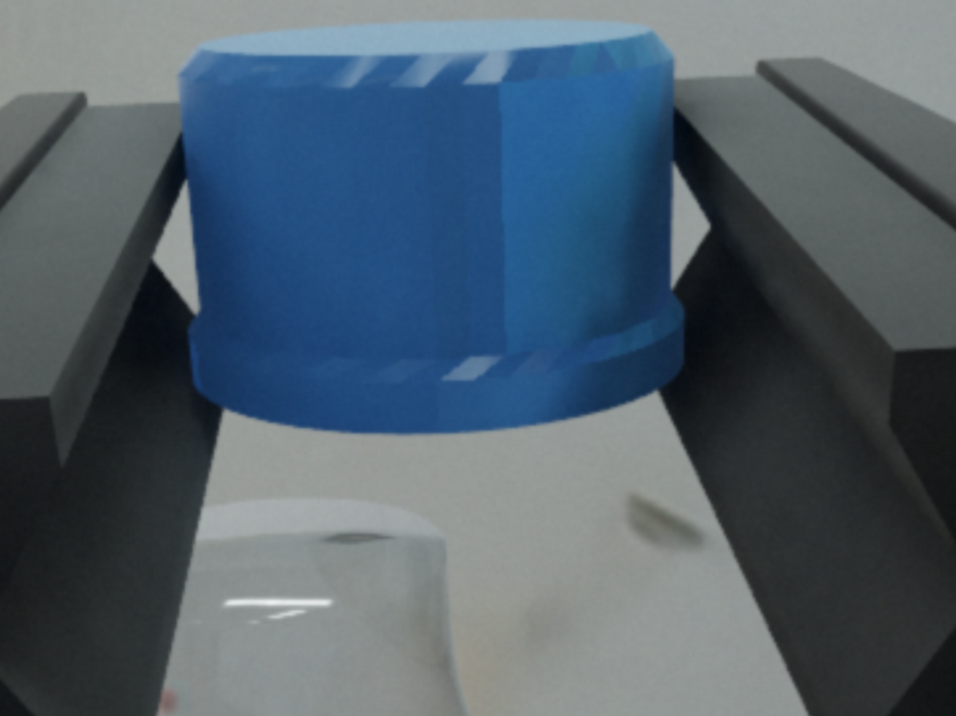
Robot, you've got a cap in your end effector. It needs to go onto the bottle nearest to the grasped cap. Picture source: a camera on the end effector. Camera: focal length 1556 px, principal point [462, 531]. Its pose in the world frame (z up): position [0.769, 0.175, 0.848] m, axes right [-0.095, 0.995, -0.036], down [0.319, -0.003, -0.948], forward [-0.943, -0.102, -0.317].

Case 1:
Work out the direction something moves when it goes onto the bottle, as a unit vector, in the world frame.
[0.00, 0.00, -1.00]
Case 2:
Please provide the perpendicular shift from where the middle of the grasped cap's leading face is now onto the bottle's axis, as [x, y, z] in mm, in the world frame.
[-4.0, -13.5, 0.0]
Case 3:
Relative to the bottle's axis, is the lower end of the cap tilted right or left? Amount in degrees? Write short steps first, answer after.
Lower end at [438, 360]
20 mm back along its center line: [425, 49]
If it were straight, that would be at [425, 49]
The difference has a component of 1.2 px left
At about 15.88 px/mm, that's 1.2 / 15.88 = 0.1 mm
Its back end leans asin(0.1 / 20) = 0° that way
So: 0°
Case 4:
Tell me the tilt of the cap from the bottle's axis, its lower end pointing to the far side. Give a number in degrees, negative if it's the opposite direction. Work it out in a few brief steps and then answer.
If it were straight, the cap would be seen about 78° from end-on
It's seen about 75° from end-on
Its back end leans 78 - 75 = 3° to the near side, so its lower end points to the far side
So: +3
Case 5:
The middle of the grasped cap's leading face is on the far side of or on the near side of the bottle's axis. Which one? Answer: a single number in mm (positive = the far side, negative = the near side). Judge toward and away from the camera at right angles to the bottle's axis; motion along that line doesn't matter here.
-6.3
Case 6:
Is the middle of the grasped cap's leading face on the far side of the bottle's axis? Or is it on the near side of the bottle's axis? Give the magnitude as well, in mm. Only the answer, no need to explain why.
near side, 6.3 mm
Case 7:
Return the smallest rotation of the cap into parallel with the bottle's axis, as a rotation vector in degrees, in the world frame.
[0, -3, 0]
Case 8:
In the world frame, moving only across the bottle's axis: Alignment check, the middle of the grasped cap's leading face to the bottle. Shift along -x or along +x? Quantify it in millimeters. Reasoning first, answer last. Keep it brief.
Move right ≈ -12.6 mm, along [-0.18, 0.98, 0.00]
Move to the far side ≈ 6.3 mm, along [-0.98, -0.18, 0.00]
x: -12.6 × -0.18 + 6.3 × -0.98 = -3.9 mm
So: -x, 3.9 mm
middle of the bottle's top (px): [269, 549]
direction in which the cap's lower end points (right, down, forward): [0.03, 0.93, 0.37]
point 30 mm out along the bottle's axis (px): [236, 130]
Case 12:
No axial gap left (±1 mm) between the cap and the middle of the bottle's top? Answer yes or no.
no
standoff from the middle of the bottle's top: 14.9 mm
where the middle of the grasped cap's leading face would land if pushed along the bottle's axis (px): [446, 568]
